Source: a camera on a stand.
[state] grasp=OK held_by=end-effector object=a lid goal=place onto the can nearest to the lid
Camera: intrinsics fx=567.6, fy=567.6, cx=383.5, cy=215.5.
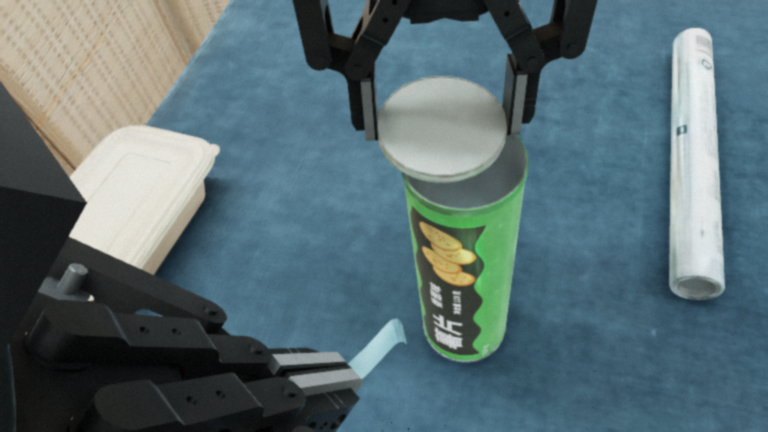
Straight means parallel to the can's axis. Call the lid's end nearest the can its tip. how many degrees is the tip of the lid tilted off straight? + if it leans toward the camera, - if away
-4.5°

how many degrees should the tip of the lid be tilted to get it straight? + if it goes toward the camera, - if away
+4.5°

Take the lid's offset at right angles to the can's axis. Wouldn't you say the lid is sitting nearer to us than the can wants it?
No

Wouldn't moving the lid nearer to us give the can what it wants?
Yes

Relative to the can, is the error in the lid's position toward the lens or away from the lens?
Away from the lens

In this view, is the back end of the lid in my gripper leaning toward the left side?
No

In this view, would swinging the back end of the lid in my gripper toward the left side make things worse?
No

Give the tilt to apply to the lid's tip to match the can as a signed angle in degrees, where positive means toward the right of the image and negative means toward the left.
+3.5°

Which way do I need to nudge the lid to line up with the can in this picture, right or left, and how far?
Right, 12 mm

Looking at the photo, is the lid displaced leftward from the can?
Yes

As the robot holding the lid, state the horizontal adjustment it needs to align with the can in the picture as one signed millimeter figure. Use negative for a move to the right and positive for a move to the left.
-12 mm
